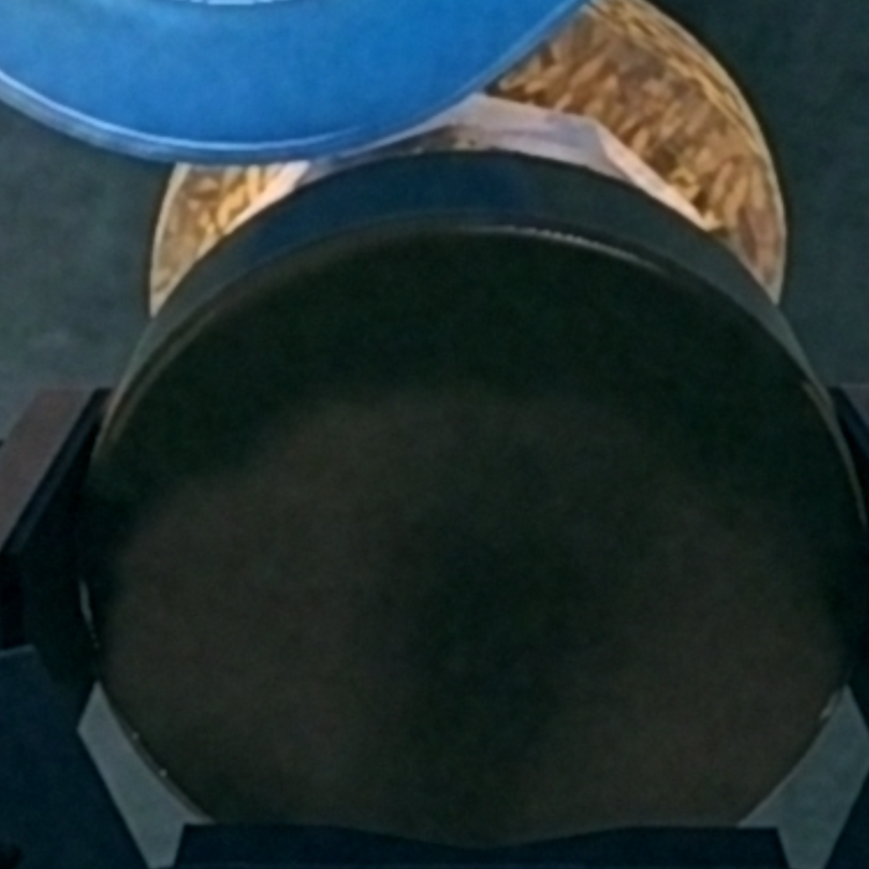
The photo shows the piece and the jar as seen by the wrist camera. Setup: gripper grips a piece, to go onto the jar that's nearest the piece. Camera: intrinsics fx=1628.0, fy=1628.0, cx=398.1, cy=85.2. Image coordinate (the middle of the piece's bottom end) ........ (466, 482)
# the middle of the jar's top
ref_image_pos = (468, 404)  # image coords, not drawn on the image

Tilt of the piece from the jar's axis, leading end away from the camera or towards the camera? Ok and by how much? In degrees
Towards, 3.0°
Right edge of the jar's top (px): (756, 399)
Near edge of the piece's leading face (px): (458, 144)
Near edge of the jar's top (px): (461, 126)
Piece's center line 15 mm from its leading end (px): (469, 576)
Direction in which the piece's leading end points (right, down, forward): [0.03, -0.28, 0.96]
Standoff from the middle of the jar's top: 16.0 mm
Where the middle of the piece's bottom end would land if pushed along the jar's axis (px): (464, 408)
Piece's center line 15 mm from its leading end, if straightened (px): (468, 567)
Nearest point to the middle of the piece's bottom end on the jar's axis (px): (469, 477)
